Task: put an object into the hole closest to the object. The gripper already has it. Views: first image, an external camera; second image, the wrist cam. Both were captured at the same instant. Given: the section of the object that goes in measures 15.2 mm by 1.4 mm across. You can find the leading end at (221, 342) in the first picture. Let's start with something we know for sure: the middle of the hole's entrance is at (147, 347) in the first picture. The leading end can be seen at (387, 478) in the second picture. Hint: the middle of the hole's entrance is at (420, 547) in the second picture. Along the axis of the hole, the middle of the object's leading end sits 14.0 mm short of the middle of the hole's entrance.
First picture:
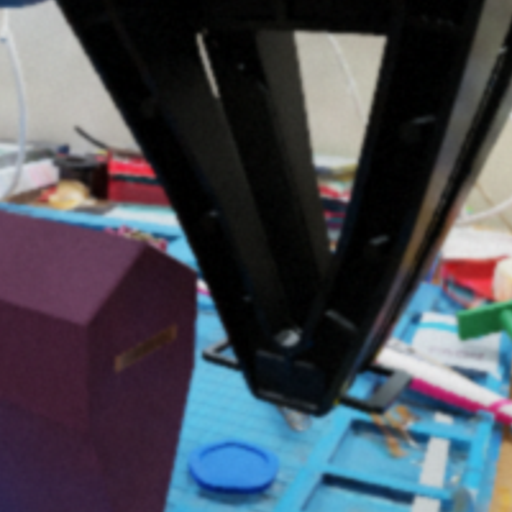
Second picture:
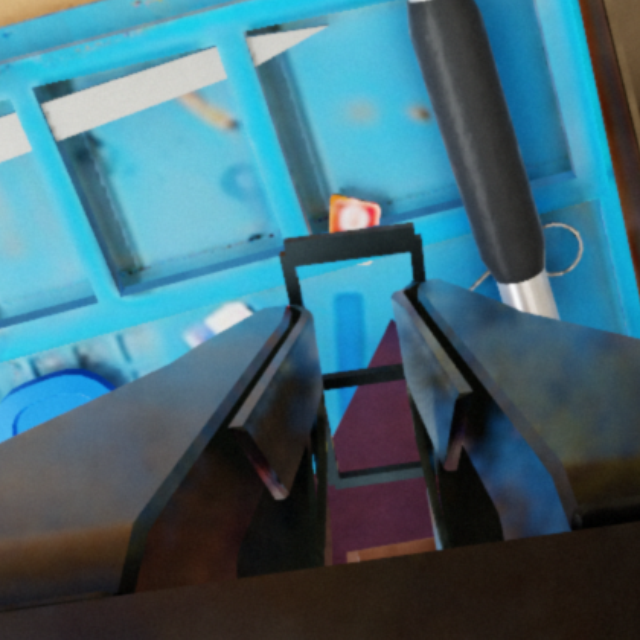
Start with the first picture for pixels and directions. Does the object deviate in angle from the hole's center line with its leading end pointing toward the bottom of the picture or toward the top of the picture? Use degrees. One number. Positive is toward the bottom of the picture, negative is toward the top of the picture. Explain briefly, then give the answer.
Leading end at (221, 342)
30 mm back along its center line: (382, 389)
If it were straight, that would be at (383, 387)
The difference has a component of 2.7 px toward the bottom of the picture
At about 6.31 px/mm, that's 2.7 / 6.31 = 0.4 mm
Its tail end leans asin(0.4 / 30) = 1° that way, so its leading end points toward the top of the picture
=> -1
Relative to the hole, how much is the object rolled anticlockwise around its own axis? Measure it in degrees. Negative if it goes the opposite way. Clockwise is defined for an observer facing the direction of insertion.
-1
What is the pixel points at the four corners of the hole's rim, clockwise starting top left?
(120, 355), (172, 327), (171, 339), (120, 368)
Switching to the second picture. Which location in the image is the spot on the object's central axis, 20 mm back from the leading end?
(365, 334)
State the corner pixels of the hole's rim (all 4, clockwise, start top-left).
(357, 551), (480, 530), (483, 542), (358, 564)
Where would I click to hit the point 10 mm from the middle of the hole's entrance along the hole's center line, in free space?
(409, 483)
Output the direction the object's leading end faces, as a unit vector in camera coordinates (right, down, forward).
[0.10, 0.93, 0.37]
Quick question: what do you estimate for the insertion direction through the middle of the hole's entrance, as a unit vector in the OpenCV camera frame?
[0.11, 0.92, 0.37]
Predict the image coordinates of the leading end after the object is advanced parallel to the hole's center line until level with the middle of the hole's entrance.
(402, 569)
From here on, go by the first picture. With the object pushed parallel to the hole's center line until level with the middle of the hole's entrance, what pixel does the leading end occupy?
(155, 324)
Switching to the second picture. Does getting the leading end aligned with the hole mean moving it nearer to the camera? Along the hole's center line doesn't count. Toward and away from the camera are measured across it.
no
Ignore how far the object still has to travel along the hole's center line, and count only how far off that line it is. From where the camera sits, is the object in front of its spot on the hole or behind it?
in front
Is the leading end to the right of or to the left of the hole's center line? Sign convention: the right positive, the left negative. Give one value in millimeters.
-2.7
